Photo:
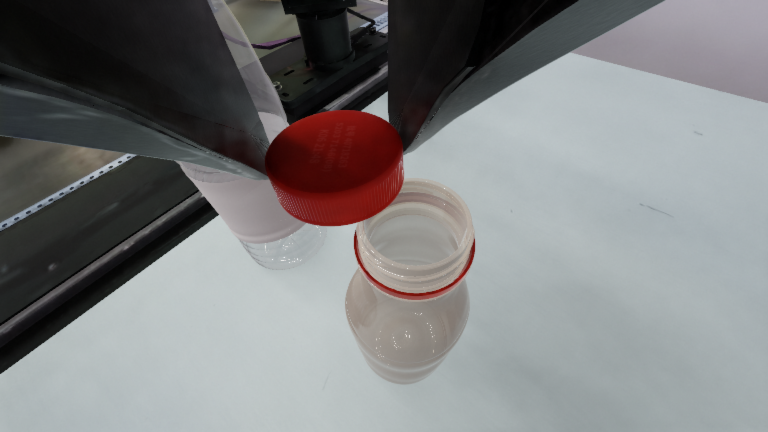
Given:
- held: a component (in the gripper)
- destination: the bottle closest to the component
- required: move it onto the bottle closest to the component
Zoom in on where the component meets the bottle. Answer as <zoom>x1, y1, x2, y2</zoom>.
<zoom>140, 10, 520, 390</zoom>
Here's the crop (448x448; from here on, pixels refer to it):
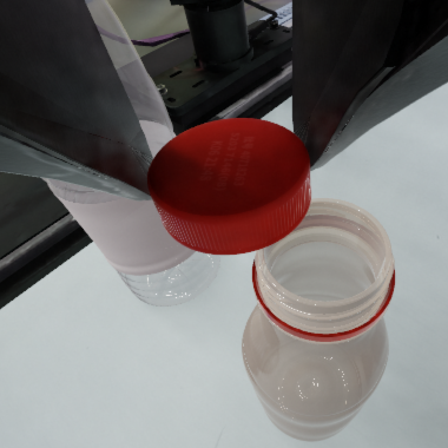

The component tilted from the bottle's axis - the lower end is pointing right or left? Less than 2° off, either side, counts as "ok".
ok

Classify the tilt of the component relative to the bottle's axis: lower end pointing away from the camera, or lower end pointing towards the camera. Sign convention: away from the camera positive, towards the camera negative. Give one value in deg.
-3.7

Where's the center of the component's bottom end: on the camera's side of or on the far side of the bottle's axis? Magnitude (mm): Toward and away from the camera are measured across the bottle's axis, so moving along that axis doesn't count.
far side, 14.7 mm

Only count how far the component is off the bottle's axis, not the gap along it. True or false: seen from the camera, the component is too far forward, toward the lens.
False
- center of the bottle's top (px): (324, 245)
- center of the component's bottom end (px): (236, 196)
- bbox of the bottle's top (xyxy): [258, 197, 392, 305]
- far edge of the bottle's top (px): (314, 197)
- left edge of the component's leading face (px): (161, 203)
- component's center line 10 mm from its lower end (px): (229, 165)
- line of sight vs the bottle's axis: 35.7°
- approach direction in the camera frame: [0.05, 0.59, 0.81]
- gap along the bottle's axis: 6.2 mm
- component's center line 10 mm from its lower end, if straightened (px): (229, 167)
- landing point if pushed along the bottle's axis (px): (239, 211)
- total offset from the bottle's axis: 26.1 mm
